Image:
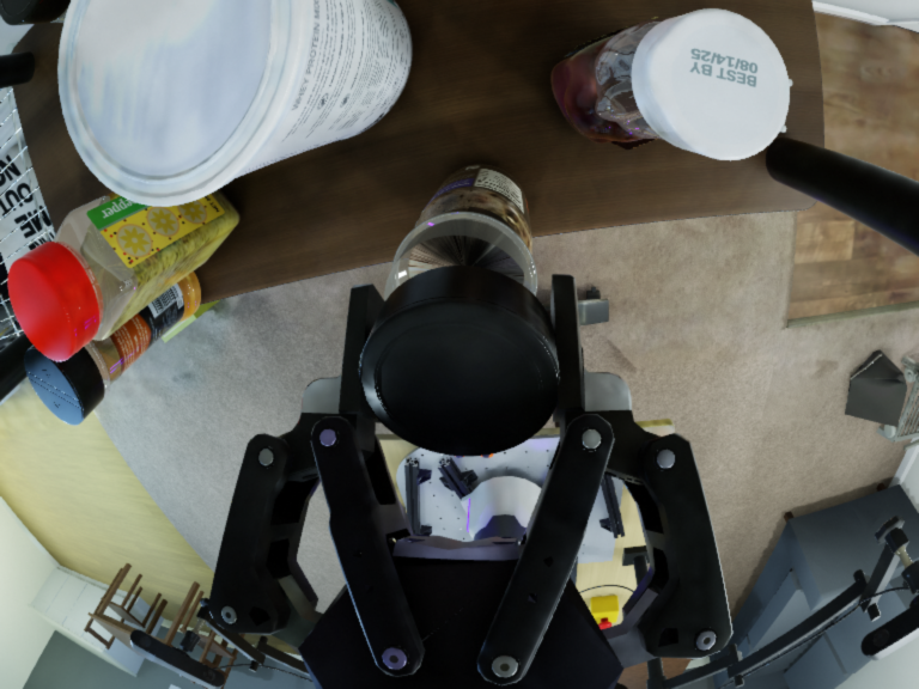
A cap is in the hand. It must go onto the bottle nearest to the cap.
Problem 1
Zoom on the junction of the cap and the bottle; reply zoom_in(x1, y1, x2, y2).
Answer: zoom_in(360, 110, 700, 450)
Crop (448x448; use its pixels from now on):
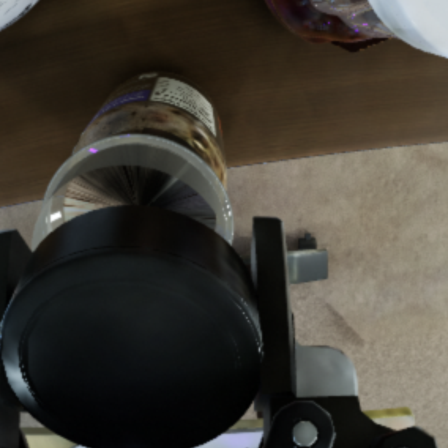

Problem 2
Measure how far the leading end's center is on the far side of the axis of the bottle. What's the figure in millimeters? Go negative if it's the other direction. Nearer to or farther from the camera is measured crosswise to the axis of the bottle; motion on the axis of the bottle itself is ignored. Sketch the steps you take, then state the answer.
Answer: Leading end at [137, 312], bottle at [135, 231]
Gap along the axis ≈ 34.3 mm
Pushed straight on, it lands at [149, 244]
Its miss has a component of 10.7 px to the far side
Scale that way ≈ 3.4 px/mm
Offset = 10.7 / 3.4 = 3.1 mm
=> 3.1

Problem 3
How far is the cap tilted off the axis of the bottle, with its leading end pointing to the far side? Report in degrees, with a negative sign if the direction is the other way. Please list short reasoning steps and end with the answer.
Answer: If it were straight, the cap would be seen about 33° from end-on
It's seen about 37° from end-on
Its back end leans 37 - 33 = 4° to the far side, so its leading end points to the near side
=> -4

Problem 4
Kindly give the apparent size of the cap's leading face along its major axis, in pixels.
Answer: 238 px

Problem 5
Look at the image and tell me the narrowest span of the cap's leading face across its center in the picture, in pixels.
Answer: 192 px

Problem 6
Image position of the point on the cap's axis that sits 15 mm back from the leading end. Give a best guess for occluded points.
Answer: [130, 357]

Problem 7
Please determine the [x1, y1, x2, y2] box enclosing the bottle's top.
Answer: [40, 135, 234, 314]

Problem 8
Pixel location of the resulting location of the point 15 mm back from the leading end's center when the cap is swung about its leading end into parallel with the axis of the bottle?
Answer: [129, 353]
